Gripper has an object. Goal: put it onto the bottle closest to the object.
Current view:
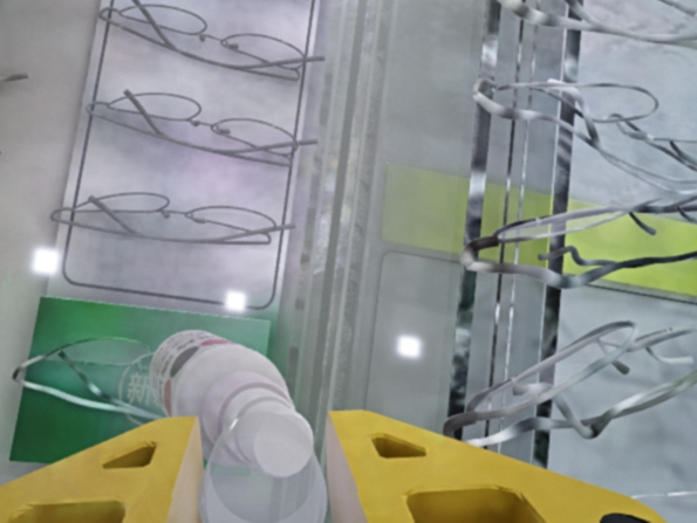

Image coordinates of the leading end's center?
[263, 466]
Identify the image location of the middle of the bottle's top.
[283, 444]
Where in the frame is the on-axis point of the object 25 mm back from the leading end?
[262, 500]
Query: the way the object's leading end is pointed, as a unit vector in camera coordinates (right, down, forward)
[0.01, 0.22, 0.98]
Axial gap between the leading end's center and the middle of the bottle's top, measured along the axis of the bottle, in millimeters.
23.5 mm
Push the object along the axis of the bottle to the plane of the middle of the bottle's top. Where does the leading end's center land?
[233, 436]
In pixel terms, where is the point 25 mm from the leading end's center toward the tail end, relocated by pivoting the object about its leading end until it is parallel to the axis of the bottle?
[311, 516]
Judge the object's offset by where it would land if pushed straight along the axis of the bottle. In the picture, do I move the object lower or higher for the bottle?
Move it lower in the picture.
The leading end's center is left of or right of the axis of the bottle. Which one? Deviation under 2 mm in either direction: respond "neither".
left
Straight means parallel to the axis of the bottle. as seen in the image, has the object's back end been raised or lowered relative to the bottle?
it's been raised.
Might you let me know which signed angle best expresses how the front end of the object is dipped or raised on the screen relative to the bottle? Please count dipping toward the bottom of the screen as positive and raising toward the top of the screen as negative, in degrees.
+5°
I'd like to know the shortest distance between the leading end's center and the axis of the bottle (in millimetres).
9.9 mm
